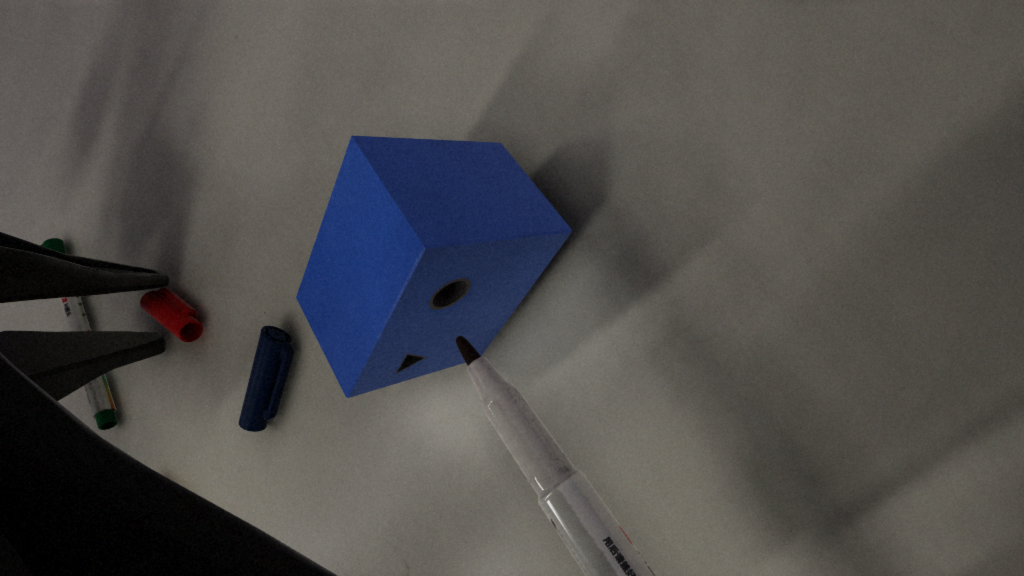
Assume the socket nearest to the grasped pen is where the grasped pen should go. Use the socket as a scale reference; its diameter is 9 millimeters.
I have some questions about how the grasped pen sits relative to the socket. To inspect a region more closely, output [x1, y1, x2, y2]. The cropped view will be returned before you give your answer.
[370, 280, 610, 520]
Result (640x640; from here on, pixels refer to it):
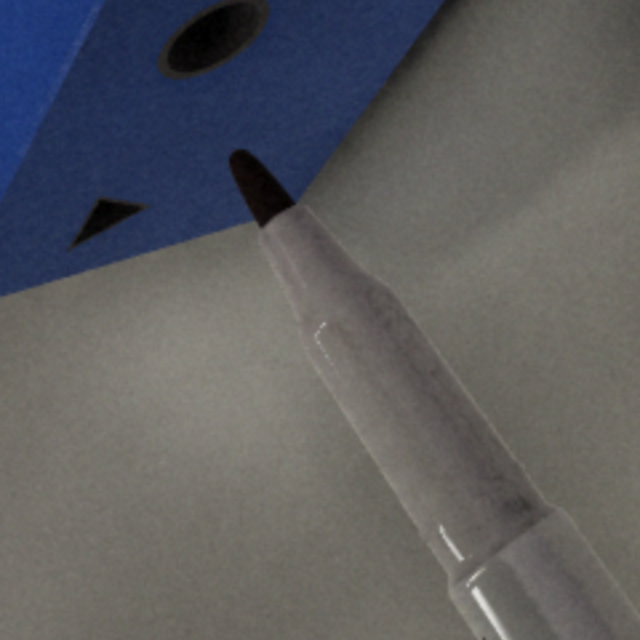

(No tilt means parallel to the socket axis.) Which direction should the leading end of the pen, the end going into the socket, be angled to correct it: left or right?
right

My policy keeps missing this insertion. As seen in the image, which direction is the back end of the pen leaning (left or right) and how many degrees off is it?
Right, 1.8 degrees

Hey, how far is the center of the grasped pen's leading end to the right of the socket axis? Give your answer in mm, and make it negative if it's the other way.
-4

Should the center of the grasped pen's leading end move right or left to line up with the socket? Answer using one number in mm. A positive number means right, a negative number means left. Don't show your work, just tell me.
4

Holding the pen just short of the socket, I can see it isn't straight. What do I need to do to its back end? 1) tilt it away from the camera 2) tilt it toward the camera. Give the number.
2

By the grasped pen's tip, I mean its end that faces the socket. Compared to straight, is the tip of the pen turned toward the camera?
Yes

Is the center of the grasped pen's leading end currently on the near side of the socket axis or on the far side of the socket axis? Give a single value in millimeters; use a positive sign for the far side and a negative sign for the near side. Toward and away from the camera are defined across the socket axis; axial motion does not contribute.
-5

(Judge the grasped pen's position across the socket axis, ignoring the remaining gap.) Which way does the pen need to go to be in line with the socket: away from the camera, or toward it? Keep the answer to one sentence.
It needs to go away from the camera.

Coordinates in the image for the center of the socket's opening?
(214,37)

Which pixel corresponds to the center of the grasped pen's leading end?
(234,152)

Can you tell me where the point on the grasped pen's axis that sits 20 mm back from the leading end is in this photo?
(377,361)

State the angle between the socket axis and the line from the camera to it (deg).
63.4°

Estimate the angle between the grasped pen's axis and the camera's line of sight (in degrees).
71.1°

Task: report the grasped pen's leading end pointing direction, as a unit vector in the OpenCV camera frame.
[-0.57, -0.75, 0.34]

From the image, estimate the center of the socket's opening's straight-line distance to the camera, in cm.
12.9 cm

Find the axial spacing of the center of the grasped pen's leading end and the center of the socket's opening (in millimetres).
12 mm

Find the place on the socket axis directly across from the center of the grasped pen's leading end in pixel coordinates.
(284,146)

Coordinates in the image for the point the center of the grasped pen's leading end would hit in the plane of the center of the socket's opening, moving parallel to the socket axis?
(163,39)

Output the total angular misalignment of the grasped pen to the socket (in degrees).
4.0°
